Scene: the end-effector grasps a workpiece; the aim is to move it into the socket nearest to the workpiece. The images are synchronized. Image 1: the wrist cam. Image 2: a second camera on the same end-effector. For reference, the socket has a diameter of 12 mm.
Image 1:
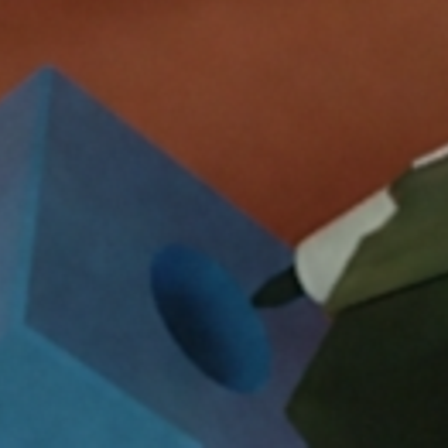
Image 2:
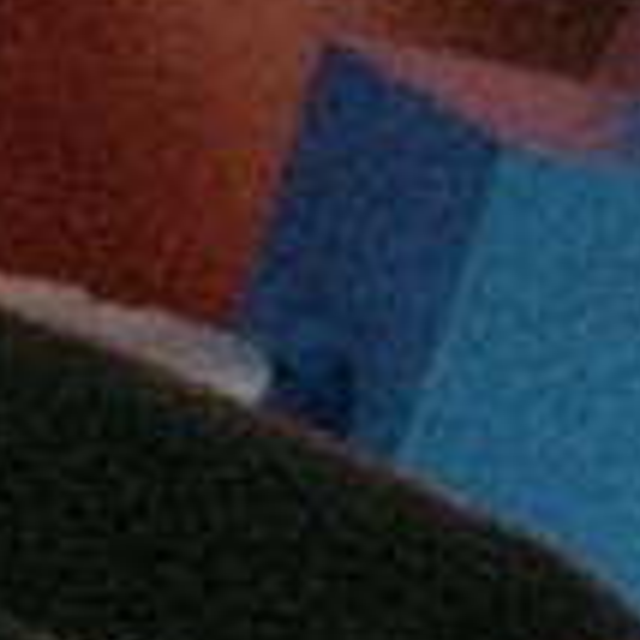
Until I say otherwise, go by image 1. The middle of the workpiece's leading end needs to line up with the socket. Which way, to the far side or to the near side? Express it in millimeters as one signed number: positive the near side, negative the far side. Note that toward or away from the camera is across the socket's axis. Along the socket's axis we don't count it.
1.6

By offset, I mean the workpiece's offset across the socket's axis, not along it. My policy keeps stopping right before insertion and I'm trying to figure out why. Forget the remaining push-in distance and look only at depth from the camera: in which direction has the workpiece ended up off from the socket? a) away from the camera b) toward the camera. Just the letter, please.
a

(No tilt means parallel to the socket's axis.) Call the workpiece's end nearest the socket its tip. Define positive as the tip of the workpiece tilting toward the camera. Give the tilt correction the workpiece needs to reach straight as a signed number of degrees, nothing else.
5

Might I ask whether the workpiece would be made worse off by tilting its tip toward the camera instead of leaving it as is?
No

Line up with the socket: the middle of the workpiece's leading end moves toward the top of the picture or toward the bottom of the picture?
up

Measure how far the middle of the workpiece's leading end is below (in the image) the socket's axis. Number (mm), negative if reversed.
1.1

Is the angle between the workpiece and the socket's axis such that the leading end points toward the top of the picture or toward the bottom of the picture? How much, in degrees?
12 degrees up

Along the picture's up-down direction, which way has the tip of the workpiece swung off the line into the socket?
Upward
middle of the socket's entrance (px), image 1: (211, 317)
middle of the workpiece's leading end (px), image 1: (254, 302)
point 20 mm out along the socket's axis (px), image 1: (435, 135)
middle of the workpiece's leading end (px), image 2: (291, 375)
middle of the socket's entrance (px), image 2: (312, 399)
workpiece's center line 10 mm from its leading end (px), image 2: (203, 365)
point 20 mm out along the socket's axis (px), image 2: (96, 390)
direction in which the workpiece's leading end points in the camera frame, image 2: [0.71, 0.04, 0.70]
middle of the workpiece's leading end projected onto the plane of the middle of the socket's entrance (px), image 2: (314, 376)
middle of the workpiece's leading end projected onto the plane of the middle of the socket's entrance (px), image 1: (229, 323)

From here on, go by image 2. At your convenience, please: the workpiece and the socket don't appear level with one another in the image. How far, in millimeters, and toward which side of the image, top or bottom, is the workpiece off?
Toward the top, 1.9 mm
